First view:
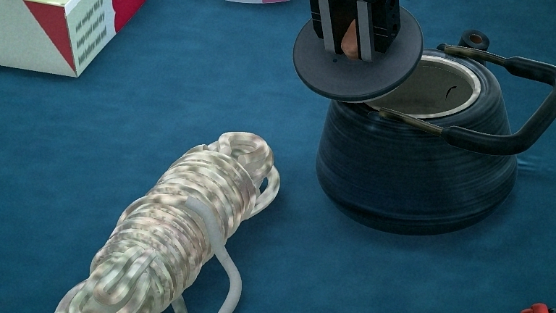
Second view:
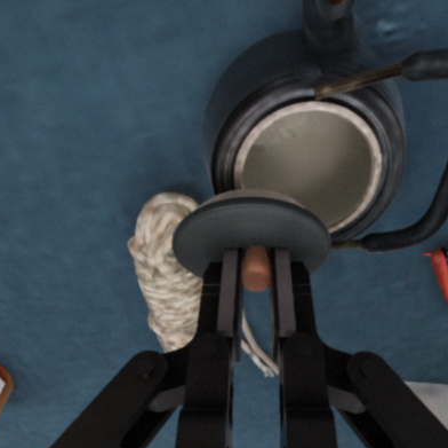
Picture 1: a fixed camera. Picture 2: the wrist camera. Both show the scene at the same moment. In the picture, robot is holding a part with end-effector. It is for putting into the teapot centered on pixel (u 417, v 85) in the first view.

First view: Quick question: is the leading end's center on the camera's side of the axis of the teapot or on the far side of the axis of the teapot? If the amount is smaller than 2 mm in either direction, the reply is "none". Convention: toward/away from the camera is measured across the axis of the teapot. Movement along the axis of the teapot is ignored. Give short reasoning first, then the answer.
The first view: leading end at [361, 63], teapot at [417, 85]
The second view: leading end at [251, 227], teapot at [306, 178]
Let g be the gap along the axis, d the offset away from the first view's camera, and s the offset to the right in the first view
s ≈ -26.5 mm
In the first view it looks 9.5 mm out along the axis: 0.86 g + 0.5 d + 0.01 s = 9.5
In the second view it looks 13.0 mm out along the axis: 0.46 g - 0.88 d - 0.12 s = 13.0
Solving: g = 13.7 mm, d = -4.0 mm
Answer: Camera's side
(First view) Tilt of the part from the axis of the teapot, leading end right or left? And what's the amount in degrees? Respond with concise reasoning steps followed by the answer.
Leading end at [361, 63]
20 mm back along its center line: [354, 35]
If it were straight, that would be at [361, 26]
The difference has a component of 6.6 px left
At about 2.17 px/mm, that's 6.6 / 2.17 = 3.0 mm
Its back end leans asin(3.0 / 20) = 9° that way, so its leading end points right
Answer: Right, 9 degrees
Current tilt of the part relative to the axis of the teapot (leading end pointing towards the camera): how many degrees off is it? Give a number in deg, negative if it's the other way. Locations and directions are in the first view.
-20
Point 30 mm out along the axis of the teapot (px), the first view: [418, 29]
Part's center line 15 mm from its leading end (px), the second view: [251, 259]
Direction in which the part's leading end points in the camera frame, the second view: [0.01, -0.88, 0.47]
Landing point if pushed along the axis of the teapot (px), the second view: [251, 210]
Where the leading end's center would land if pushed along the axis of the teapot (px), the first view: [361, 88]
